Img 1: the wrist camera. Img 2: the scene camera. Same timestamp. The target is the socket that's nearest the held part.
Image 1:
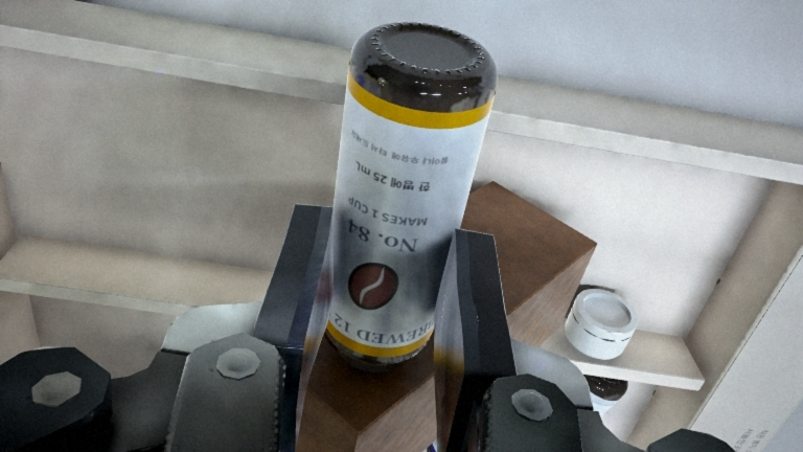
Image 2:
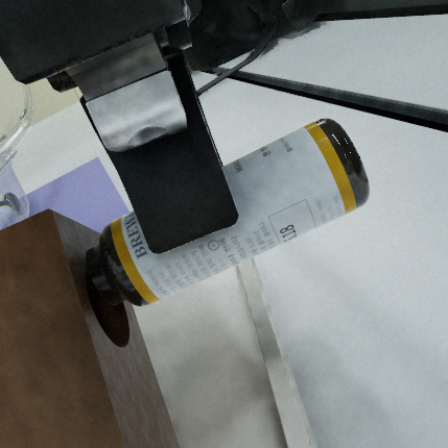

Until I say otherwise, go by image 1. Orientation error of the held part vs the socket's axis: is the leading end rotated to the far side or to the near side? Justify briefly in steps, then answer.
If it were straight, the held part would be seen about 44° from end-on
It's seen about 42° from end-on
Its back end leans 44 - 42 = 2° to the near side, so its leading end points to the far side
Answer: far side
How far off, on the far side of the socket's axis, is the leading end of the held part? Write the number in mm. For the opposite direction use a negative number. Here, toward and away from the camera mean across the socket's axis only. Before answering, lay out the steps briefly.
Image 1: leading end at (373, 343), socket at (374, 324)
Image 2: leading end at (102, 277), socket at (108, 303)
Let g be the gap along the axis, d the offset away from image 1's camera, and s the offset to the right in image 1
s ≈ 0.7 mm
In image 1 it looks -3.9 mm out along the axis: 0.71 g + 0.7 d = -3.9
In image 2 it looks -7.0 mm across the axis (down is positive): 0.92 d + 0.38 s = -7.0
Solving: g = 2.3 mm, d = -7.9 mm
Answer: -7.9
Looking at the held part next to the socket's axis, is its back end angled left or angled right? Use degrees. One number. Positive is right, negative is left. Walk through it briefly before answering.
Leading end at (373, 343)
50 mm back along its center line: (409, 149)
If it were straight, that would be at (418, 145)
The difference has a component of 7.6 px left
At about 5.78 px/mm, that's 7.6 / 5.78 = 1.3 mm
Its back end leans asin(1.3 / 50) = 1° that way, so its leading end points right
Answer: -1
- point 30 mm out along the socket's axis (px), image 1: (397, 220)
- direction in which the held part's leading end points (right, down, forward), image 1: [-0.15, 0.77, 0.62]
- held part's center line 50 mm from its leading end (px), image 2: (279, 192)
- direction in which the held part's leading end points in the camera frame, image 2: [-0.89, 0.43, 0.14]
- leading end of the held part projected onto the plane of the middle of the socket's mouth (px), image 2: (94, 280)
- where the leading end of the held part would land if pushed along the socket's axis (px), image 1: (371, 350)
